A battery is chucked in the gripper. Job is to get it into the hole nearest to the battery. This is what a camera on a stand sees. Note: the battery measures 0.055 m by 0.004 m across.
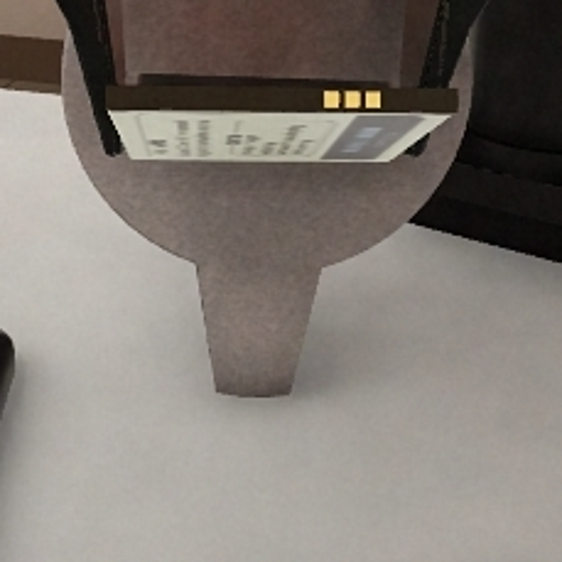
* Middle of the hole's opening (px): [266, 87]
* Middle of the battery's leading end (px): [260, 151]
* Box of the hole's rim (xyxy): [136, 73, 396, 102]
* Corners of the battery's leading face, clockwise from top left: [133, 140], [387, 143], [387, 162], [133, 159]
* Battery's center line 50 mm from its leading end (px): [271, 125]
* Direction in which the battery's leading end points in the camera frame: [-0.01, 0.04, 1.00]
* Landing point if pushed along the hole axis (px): [260, 134]
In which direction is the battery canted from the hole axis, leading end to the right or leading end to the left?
Left
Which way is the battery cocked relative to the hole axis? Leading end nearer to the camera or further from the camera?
Further
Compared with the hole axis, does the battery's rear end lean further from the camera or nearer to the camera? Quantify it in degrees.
Nearer, 24°
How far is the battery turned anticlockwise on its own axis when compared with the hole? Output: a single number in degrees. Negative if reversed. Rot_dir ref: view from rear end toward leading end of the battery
1
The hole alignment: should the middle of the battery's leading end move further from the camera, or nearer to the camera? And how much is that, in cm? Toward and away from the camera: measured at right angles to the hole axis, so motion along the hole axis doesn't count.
Nearer, 1.04 cm
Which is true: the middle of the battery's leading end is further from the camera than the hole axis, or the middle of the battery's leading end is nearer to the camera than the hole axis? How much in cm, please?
Further, 1.04 cm
